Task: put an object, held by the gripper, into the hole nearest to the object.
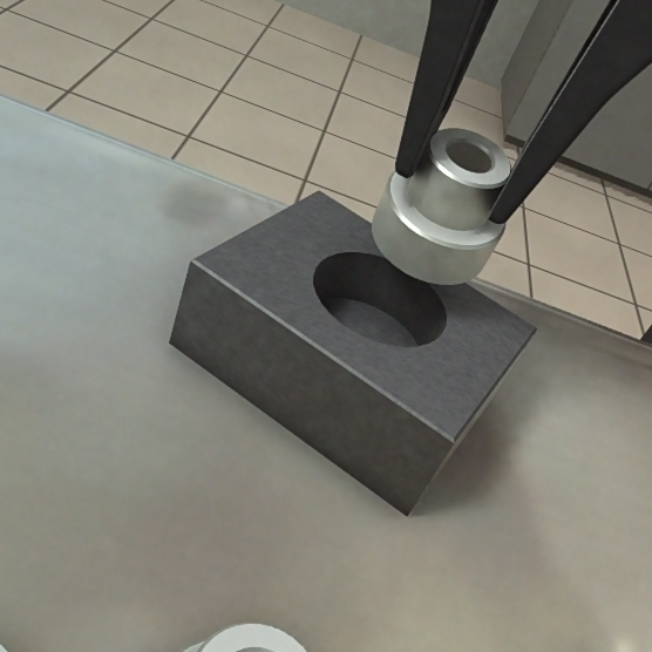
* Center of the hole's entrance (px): [381, 296]
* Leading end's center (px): [429, 239]
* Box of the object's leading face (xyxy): [371, 197, 485, 284]
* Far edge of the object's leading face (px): [445, 205]
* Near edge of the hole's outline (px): [361, 335]
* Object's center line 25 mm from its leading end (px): [468, 159]
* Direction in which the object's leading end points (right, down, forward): [-0.26, 0.62, 0.74]
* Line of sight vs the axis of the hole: 56°
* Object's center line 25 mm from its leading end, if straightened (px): [473, 150]
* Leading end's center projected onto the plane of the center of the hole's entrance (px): [410, 278]
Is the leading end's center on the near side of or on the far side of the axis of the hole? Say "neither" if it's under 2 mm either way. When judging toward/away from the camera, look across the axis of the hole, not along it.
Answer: Far side
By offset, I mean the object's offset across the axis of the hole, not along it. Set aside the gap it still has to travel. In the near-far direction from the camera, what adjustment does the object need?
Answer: Move it nearer the camera.
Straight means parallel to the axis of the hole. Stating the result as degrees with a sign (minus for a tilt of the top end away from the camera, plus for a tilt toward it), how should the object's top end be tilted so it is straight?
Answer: -10°
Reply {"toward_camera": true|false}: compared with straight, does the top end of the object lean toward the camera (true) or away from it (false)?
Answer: {"toward_camera": true}
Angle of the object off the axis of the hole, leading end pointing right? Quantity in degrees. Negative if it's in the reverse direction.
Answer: 0
